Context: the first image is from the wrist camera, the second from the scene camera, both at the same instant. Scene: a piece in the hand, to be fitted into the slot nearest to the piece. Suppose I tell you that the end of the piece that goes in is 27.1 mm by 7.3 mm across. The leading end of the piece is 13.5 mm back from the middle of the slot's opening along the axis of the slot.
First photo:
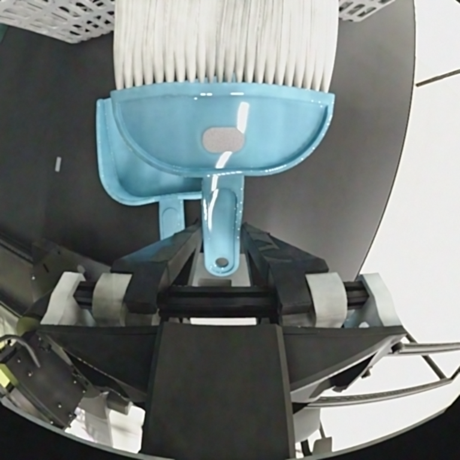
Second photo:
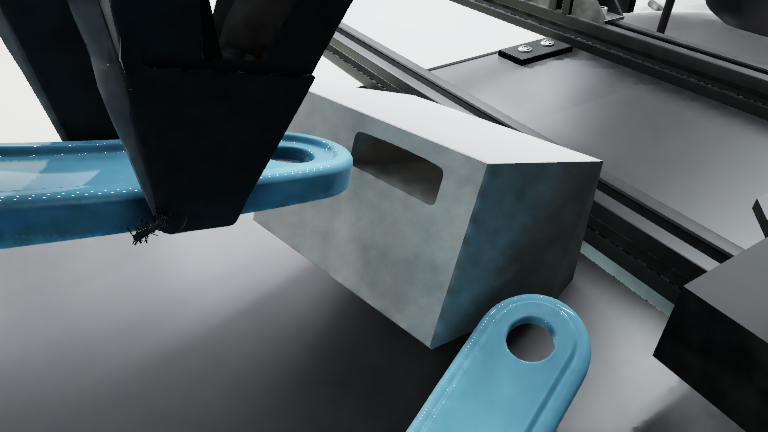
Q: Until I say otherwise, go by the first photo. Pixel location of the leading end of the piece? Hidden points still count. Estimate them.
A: (221, 273)

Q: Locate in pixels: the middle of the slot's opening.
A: (214, 283)

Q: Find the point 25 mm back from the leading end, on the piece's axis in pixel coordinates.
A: (221, 250)

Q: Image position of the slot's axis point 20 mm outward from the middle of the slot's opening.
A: (214, 267)

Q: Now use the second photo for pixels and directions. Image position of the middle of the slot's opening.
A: (393, 165)

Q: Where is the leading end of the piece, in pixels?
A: (337, 156)

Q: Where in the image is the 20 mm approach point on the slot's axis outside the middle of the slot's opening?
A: (330, 166)

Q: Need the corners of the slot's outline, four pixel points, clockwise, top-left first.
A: (356, 128), (445, 167), (434, 207), (348, 164)

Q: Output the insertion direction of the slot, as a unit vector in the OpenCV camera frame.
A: [0.67, -0.09, 0.73]

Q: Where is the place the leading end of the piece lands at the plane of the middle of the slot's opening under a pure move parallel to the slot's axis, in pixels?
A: (377, 156)

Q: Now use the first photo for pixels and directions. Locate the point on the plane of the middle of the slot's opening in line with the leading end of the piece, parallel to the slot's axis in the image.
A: (221, 283)

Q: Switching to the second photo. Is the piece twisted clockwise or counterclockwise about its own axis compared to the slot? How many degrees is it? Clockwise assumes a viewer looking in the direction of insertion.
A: 1.3 deg counterclockwise

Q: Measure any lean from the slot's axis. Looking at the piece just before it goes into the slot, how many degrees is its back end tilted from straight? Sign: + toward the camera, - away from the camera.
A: -1.9°

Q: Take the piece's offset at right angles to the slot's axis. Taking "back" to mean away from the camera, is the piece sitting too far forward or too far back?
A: too far back

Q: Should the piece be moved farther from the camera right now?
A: No

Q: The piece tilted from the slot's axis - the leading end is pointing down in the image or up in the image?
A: up

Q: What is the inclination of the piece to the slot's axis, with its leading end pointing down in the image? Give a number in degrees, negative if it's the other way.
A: -4.1

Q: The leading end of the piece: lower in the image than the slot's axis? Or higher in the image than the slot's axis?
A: higher

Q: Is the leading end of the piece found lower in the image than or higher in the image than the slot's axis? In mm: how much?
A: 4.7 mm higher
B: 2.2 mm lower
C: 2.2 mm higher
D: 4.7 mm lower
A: C
